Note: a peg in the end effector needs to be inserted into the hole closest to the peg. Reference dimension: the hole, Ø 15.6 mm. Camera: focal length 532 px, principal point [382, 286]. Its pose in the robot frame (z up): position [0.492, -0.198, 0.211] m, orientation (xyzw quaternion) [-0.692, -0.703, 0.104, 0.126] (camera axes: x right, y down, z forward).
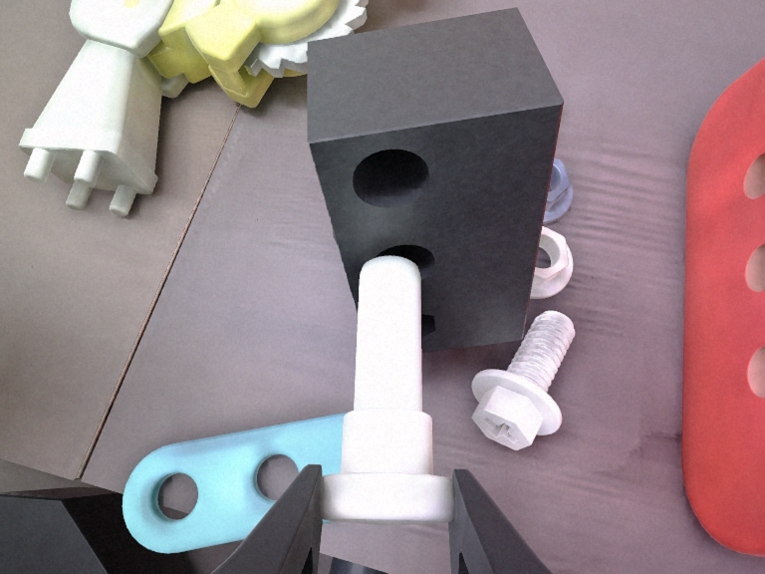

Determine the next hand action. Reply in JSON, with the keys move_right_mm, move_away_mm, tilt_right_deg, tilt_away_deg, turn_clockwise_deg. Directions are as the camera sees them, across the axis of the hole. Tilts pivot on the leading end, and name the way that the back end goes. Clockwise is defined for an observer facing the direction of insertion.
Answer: {"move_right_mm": 3.1, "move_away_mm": 2.8, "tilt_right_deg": 7, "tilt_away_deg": -12, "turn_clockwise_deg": 0}
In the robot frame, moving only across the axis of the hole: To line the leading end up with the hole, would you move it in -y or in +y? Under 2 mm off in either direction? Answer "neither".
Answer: +y
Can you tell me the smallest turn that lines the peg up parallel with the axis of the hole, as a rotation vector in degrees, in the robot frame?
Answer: [-1, -12, 6]
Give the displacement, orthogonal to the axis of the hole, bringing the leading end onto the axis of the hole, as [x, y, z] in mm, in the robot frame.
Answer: [0.5, 3.5, -2.3]
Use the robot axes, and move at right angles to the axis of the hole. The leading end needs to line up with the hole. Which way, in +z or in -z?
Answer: -z
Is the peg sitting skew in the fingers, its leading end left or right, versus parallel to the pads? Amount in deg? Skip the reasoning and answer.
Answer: 1° left
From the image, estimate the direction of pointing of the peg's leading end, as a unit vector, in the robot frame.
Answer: [-0.99, 0.02, -0.11]
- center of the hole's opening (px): [403, 265]
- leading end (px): [390, 266]
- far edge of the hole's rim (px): [405, 285]
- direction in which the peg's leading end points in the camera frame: [0.02, -0.91, 0.42]
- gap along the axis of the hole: 0.0018 m
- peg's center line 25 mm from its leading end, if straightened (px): [401, 357]
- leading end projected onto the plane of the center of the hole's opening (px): [389, 260]
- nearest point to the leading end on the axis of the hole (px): [404, 271]
